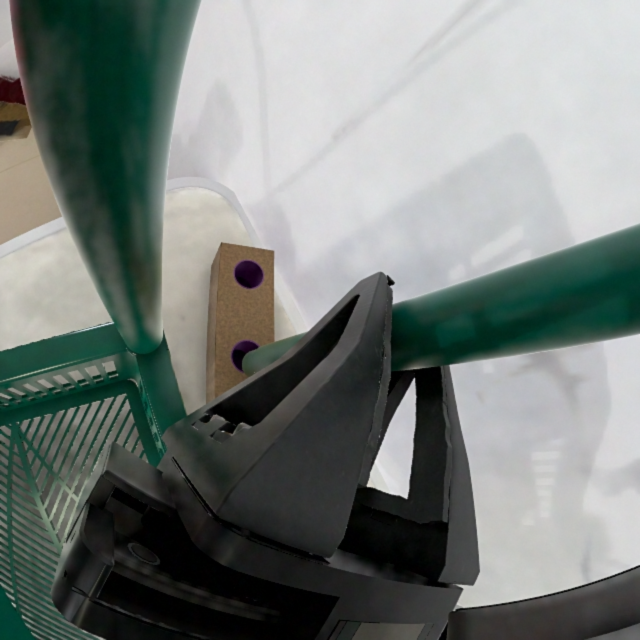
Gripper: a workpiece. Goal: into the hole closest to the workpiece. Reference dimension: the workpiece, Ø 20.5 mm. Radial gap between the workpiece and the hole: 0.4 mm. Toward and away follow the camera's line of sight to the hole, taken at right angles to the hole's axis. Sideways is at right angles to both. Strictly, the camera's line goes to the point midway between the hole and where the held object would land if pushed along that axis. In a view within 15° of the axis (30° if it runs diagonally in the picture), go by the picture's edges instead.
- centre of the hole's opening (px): (247, 356)
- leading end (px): (255, 365)
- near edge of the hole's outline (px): (234, 364)
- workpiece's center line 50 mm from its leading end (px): (292, 358)
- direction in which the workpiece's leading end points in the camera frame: [-0.53, 0.19, 0.83]
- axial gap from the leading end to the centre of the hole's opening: 16.1 mm
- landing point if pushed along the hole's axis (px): (249, 368)
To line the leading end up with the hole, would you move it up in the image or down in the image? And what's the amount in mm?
up, 7.3 mm
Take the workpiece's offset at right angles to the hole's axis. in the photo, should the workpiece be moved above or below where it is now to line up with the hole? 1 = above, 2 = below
1
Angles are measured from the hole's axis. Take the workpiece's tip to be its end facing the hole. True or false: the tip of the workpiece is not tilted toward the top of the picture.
False
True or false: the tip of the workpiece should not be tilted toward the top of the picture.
True
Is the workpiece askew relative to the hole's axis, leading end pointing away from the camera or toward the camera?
toward
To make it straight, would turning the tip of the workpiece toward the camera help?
No
